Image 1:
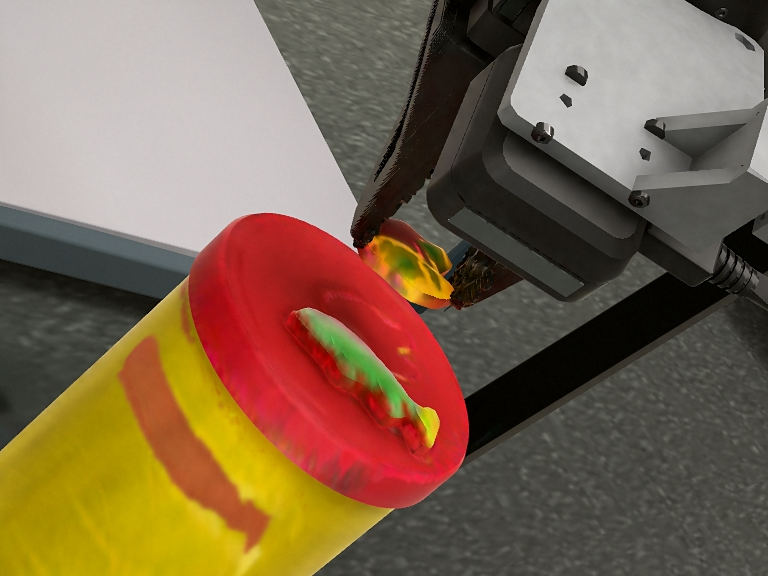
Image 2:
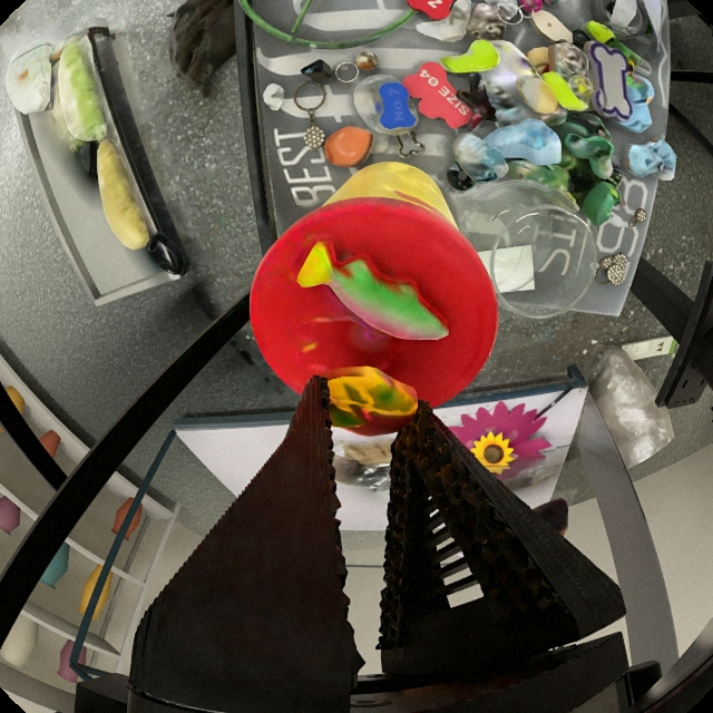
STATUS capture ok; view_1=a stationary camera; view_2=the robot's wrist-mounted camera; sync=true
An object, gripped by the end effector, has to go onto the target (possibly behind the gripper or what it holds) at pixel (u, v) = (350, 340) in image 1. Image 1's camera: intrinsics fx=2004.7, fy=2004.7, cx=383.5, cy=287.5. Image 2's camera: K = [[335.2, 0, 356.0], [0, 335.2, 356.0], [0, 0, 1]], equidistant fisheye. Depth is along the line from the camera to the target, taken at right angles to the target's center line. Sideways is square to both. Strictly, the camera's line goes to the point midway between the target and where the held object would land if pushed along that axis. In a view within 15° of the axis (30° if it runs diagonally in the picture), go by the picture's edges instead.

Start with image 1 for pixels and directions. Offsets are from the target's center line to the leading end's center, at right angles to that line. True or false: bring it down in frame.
True
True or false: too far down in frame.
False
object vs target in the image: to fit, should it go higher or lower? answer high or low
low
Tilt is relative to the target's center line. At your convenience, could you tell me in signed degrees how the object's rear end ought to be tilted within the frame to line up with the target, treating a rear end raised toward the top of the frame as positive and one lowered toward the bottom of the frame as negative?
-3°
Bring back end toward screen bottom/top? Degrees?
Toward screen bottom, 3°
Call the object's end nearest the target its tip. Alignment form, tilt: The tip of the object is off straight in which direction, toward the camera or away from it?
The tip is off straight by 3° away from the camera.
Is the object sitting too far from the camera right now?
Yes
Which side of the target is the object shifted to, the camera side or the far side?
The far side, 6 mm.
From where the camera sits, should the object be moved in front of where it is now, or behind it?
in front
